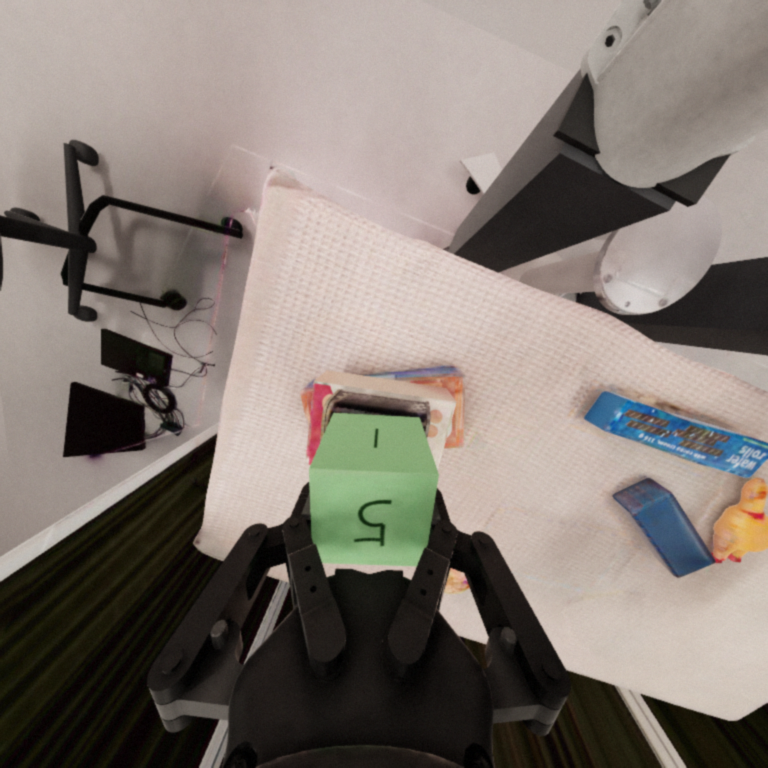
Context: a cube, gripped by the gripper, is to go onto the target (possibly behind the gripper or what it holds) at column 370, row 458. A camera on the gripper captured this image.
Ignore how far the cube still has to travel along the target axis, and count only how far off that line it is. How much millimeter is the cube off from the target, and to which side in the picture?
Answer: 2.5 mm to the right

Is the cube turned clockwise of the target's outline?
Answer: No.

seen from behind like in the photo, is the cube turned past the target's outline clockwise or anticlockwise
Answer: anticlockwise

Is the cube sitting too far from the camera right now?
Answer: No

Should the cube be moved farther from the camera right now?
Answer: Yes

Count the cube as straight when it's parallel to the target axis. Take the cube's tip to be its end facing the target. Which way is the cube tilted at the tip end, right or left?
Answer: Left

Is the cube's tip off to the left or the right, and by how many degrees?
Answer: The left, 3°
